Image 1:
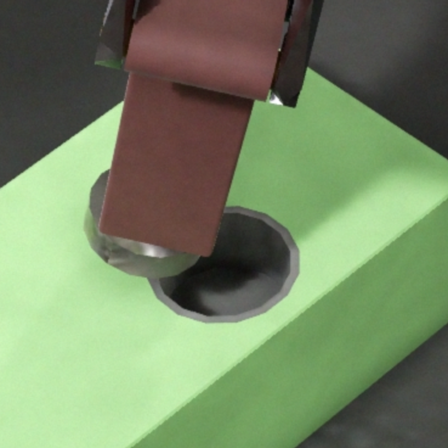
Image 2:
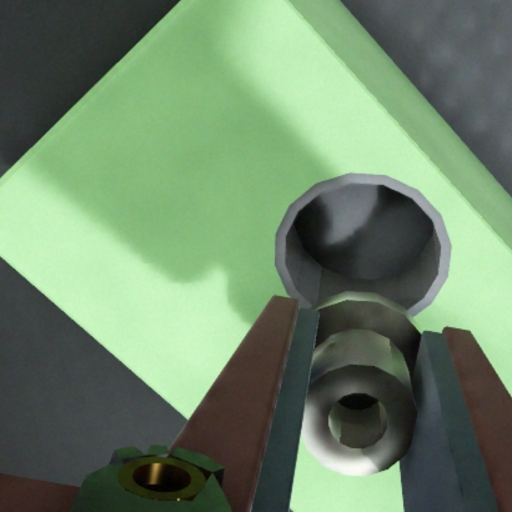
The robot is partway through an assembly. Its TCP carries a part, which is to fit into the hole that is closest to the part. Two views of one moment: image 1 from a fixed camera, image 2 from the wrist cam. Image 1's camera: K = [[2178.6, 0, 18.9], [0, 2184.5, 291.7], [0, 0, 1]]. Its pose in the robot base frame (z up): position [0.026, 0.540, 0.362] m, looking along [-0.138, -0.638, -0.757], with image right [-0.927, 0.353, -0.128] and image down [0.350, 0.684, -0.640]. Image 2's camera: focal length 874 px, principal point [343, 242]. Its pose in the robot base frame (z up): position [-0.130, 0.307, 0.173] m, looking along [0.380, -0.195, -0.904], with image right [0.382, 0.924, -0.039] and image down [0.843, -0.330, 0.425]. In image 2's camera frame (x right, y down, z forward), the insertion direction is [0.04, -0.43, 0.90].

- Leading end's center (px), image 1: [144, 229]
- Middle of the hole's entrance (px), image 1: [222, 263]
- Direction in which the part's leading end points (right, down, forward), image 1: [-0.15, 0.62, 0.77]
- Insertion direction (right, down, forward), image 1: [0.13, 0.64, 0.76]
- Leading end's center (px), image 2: [357, 361]
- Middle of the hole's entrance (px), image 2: [362, 255]
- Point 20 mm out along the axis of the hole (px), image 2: [359, 314]
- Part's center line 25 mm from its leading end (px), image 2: [356, 415]
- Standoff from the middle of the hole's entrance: 11 mm
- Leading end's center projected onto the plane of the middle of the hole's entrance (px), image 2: [358, 328]
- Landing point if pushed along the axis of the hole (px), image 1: [149, 266]
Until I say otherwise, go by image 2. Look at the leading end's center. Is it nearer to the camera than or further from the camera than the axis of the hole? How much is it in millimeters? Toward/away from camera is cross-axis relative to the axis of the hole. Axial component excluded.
Further, 14 mm
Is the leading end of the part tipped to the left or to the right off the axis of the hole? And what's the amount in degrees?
Left, 1 degree
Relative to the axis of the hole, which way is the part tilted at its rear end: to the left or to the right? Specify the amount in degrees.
Right, 1 degree
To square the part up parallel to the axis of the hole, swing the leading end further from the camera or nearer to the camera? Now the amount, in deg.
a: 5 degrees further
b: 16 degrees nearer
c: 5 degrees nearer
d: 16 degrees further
b
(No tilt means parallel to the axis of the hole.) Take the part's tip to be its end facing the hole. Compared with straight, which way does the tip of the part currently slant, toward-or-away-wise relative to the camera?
Away from the camera
